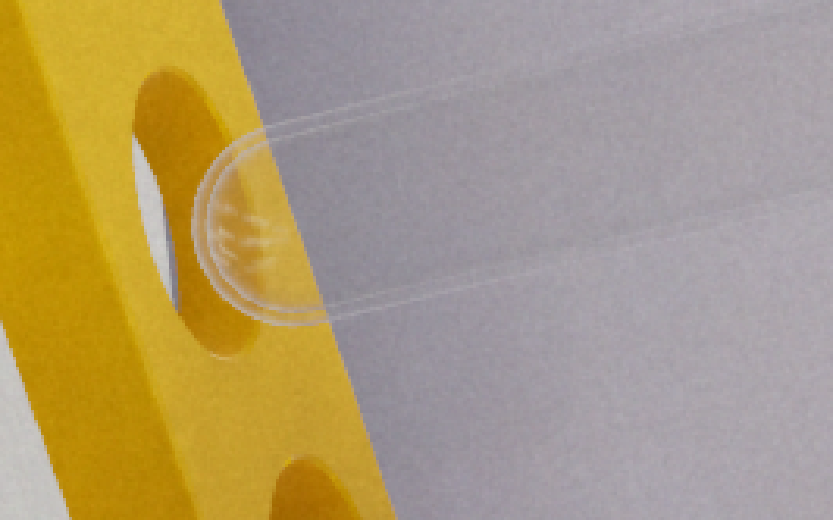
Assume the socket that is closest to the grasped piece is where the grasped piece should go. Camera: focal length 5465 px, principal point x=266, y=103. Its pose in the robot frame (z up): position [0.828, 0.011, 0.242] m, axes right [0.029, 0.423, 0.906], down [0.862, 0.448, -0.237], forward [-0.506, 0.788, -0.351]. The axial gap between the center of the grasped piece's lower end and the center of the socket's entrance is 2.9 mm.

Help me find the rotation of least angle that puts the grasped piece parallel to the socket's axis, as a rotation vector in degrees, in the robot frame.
[0, -1, 0]

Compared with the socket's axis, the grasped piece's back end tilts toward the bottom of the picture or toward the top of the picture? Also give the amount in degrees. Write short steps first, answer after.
Leading end at x=202, y=246
30 mm back along its center line: x=579, y=154
If it were straight, that would be at x=580, y=151
The difference has a component of 2.6 px toward the bottom of the picture
At about 13.98 px/mm, that's 2.6 / 13.98 = 0.2 mm
Its back end leans asin(0.2 / 30) = 0° that way
Final answer: 0°

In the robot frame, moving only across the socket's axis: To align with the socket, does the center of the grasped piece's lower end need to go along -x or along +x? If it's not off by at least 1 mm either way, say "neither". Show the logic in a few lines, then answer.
Move toward the bottom of the picture ≈ -2.5 mm, along [0.85, 0.52, 0.00]
Move to the far side ≈ 8.6 mm, along [-0.52, 0.85, 0.00]
x: -2.5 × 0.85 + 8.6 × -0.52 = -6.6 mm
Final answer: -x

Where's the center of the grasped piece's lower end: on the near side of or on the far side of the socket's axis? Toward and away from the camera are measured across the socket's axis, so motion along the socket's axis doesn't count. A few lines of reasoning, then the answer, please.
Leading end at x=202, y=246, socket at x=199, y=212
Gap along the axis ≈ 2.9 mm
Pushed straight in, it lands at x=166, y=255
Its miss has a component of 42.6 px to the near side
Scale that way ≈ 4.98 px/mm
Offset = 42.6 / 4.98 = 8.6 mm
Final answer: near side

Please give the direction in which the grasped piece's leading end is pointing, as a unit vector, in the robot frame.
[-0.01, 0.00, -1.00]

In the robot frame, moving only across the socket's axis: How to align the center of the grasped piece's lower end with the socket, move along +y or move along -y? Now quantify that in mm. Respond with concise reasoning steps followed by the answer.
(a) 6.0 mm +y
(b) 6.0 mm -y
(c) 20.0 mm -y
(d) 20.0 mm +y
Move toward the bottom of the picture ≈ -2.5 mm, along [0.85, 0.52, 0.00]
Move to the far side ≈ 8.6 mm, along [-0.52, 0.85, 0.00]
y: -2.5 × 0.52 + 8.6 × 0.85 = 6.0 mm
Final answer: a

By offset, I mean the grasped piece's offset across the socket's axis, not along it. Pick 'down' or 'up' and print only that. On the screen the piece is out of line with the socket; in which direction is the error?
down

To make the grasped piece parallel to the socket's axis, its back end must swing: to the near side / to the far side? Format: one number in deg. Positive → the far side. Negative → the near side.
0

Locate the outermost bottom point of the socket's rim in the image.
x=236, y=356

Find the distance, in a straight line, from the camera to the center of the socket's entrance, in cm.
41.1 cm
